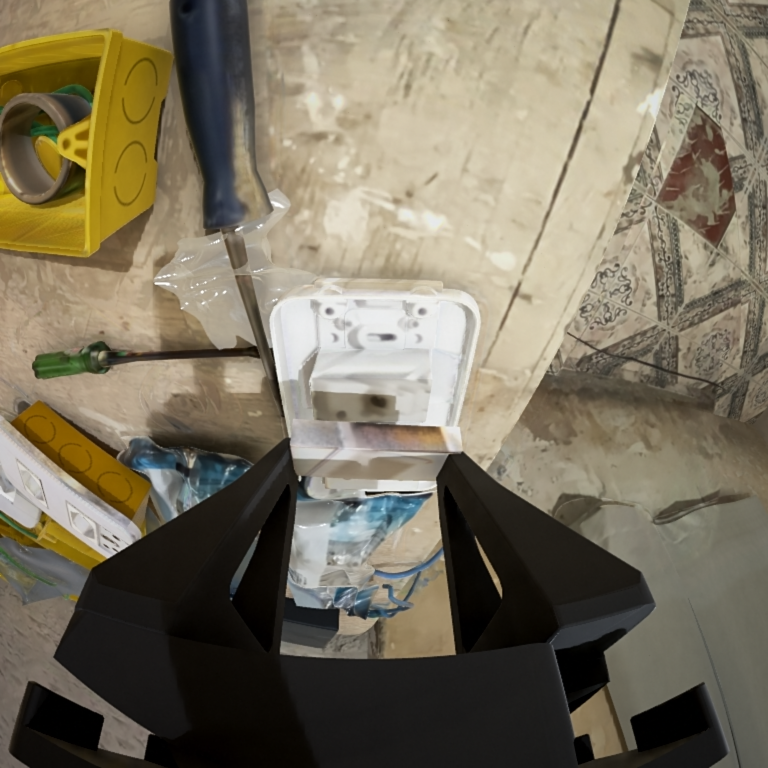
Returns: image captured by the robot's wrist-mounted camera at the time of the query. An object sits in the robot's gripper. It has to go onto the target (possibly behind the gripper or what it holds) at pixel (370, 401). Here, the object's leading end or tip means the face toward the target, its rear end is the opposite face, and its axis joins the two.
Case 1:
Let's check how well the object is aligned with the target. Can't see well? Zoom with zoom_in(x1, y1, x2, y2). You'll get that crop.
zoom_in(250, 270, 520, 540)
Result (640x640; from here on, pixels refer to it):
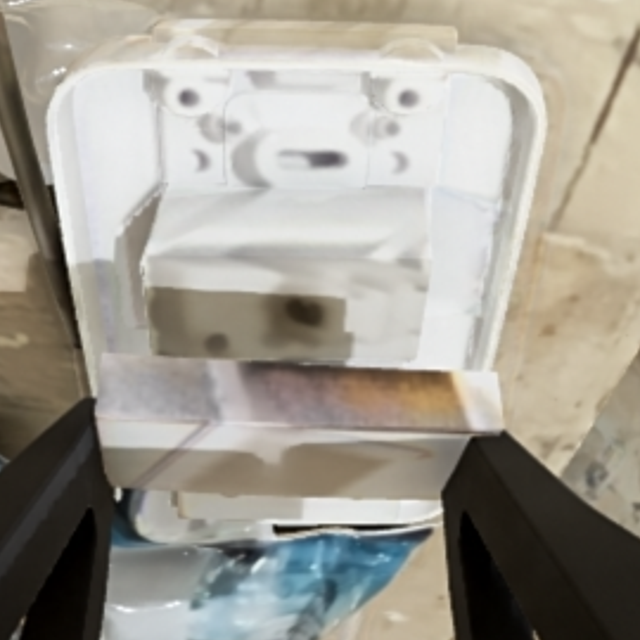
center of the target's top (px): (285, 311)
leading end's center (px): (288, 417)
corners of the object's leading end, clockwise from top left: (97, 350), (496, 372), (437, 465), (110, 451)
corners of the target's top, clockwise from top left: (137, 252), (435, 258), (418, 364), (149, 358)
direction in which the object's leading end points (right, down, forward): [-0.02, -0.81, 0.58]
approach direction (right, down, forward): [-0.02, -0.63, 0.78]
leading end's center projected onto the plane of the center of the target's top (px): (289, 253)
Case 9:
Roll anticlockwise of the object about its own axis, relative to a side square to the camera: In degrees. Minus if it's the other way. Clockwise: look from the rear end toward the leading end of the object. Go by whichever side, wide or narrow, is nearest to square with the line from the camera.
-7
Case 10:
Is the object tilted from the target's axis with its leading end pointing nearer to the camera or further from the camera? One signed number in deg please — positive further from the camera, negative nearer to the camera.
-15
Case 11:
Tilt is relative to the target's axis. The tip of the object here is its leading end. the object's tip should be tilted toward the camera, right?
no
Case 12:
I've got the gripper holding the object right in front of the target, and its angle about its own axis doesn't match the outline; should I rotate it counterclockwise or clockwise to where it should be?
Rotate it 6° counterclockwise.
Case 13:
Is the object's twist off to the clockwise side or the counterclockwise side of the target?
clockwise
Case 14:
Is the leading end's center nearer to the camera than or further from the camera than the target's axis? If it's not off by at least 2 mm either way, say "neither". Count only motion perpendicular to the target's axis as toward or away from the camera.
nearer
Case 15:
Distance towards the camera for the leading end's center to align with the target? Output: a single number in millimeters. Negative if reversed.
-12.1
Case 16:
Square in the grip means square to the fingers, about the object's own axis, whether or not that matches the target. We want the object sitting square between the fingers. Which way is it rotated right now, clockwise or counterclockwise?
Right now it's rotated clockwise, by 6°.
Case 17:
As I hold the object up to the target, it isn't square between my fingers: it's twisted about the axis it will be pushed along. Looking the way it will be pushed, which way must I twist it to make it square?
Counterclockwise
